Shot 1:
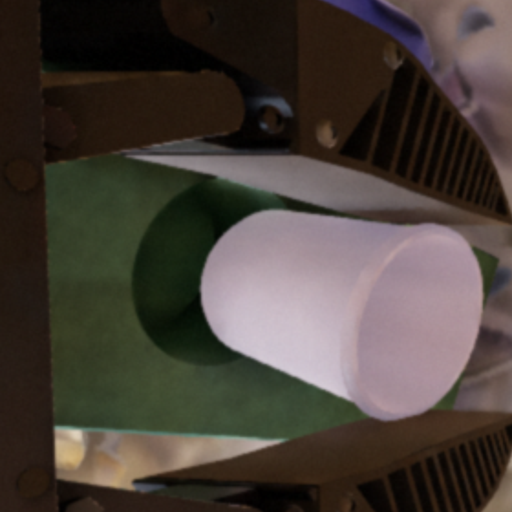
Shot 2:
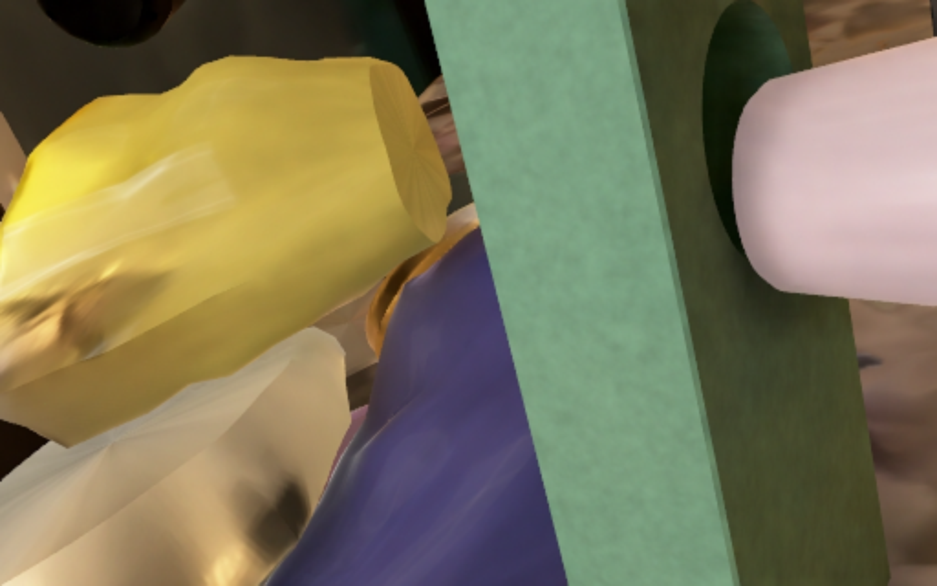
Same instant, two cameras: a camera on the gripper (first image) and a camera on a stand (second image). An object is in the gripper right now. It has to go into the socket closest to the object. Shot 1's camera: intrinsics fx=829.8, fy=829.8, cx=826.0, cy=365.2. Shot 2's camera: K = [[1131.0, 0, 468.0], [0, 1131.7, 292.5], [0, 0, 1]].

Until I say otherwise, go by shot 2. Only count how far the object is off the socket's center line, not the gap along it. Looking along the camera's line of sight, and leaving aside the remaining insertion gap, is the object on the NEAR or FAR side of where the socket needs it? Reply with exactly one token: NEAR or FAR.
FAR
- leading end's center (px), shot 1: (261, 280)
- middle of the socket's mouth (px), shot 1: (226, 273)
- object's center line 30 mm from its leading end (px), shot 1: (390, 315)
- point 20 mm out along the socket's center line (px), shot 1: (315, 296)
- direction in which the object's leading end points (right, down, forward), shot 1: [-0.96, -0.25, 0.14]
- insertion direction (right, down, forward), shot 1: [-0.96, -0.24, 0.14]
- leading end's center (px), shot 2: (770, 186)
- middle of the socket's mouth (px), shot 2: (757, 133)
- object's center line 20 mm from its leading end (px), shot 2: (914, 175)
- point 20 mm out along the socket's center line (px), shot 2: (903, 117)
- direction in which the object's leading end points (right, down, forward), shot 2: [-0.81, 0.02, 0.59]
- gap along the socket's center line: 0.3 mm
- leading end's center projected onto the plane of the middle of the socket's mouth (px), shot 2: (768, 186)
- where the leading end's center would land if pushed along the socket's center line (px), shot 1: (259, 279)
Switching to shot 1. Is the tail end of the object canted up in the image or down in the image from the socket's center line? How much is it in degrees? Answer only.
down, 0.6°
